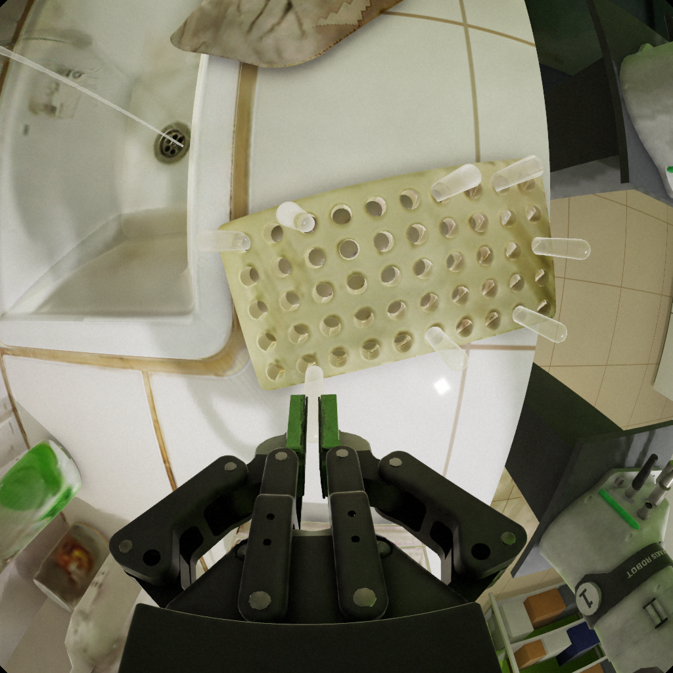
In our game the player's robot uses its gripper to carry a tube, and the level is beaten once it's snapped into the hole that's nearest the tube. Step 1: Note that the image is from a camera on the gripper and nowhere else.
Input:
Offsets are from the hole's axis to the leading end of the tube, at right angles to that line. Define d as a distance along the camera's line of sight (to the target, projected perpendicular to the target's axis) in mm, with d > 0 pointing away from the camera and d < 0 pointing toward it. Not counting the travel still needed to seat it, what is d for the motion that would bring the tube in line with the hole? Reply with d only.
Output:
-2.5

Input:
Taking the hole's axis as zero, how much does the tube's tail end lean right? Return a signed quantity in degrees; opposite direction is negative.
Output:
4

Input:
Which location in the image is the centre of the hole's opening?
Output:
(306, 365)

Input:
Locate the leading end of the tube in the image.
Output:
(314, 373)

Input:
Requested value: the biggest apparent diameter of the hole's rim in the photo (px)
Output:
19 px

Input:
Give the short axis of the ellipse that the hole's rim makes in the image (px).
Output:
17 px

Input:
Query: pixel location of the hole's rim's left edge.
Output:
(297, 363)

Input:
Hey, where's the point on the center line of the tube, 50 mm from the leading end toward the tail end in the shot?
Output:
(313, 413)

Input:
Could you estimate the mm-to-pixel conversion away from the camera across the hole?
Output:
1.4

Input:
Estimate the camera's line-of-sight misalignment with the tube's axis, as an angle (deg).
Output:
23°

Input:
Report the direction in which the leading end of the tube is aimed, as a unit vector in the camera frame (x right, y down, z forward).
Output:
[-0.05, -0.29, 0.96]

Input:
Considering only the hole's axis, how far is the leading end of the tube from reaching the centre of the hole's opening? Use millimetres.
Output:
3.4 mm

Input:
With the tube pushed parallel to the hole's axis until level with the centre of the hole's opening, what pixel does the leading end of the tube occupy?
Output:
(314, 371)

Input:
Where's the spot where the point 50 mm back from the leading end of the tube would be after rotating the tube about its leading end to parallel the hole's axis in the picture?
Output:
(305, 412)

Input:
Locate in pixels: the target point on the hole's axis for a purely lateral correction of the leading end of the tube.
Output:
(305, 367)

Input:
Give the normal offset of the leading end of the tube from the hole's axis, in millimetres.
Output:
6.6 mm
